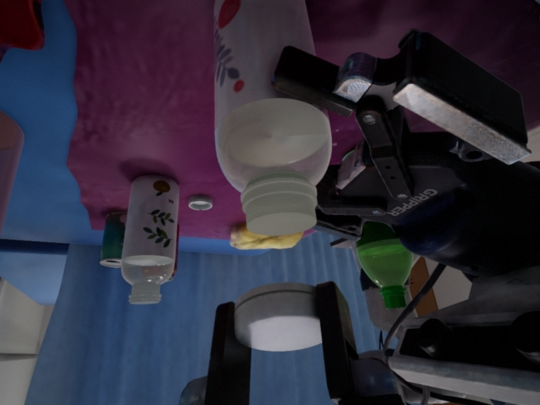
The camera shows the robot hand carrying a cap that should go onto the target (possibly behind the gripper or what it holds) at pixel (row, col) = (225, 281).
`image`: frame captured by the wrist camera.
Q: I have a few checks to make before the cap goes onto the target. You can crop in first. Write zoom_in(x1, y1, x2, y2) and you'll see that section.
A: zoom_in(170, 180, 380, 390)
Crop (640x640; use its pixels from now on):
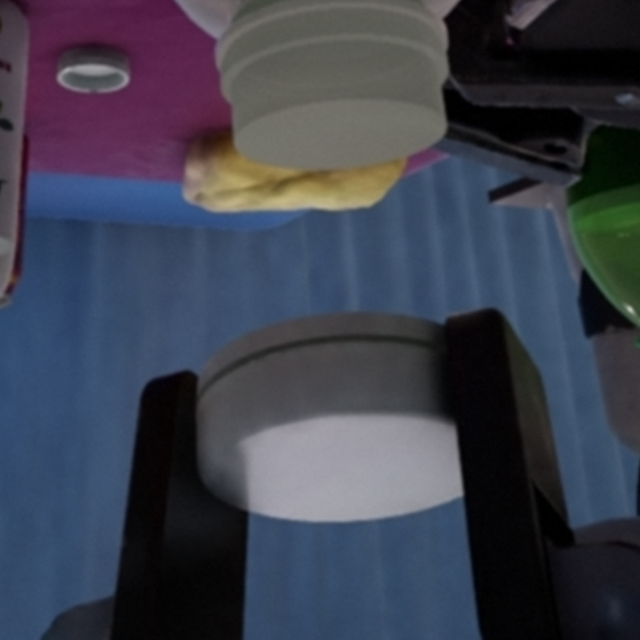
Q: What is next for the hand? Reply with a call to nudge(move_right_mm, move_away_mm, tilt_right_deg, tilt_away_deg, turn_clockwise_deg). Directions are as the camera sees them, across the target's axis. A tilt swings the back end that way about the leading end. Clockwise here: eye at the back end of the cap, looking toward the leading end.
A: nudge(2.6, 12.0, 0, 20, 0)
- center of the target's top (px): (340, 138)
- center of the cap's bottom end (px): (343, 383)
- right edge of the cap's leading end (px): (488, 372)
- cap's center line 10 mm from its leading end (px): (348, 457)
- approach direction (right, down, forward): [-0.07, -0.92, 0.39]
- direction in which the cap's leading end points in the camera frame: [-0.04, -0.73, 0.69]
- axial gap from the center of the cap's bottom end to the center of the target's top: 38.9 mm
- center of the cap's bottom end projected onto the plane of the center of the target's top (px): (321, 114)
